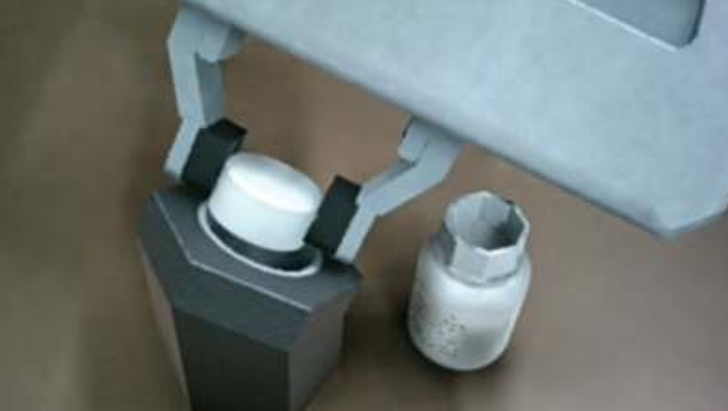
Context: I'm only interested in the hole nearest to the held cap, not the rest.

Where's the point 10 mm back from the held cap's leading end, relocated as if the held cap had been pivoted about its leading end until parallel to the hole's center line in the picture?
[271, 192]
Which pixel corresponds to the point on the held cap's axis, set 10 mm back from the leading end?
[271, 191]
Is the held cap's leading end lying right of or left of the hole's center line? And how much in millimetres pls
Left, 2.6 mm
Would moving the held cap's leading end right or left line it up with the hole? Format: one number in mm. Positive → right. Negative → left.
2.6
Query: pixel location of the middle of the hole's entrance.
[261, 234]
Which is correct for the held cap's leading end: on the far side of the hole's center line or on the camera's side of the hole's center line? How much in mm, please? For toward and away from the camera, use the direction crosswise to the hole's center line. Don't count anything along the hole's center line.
Far side, 4.1 mm
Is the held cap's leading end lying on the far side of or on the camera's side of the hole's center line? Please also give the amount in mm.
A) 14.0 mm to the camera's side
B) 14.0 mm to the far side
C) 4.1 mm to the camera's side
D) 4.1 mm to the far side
D
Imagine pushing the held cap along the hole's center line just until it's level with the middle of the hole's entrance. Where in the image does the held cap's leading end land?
[256, 224]
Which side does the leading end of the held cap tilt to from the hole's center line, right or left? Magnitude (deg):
Right, 1 degree
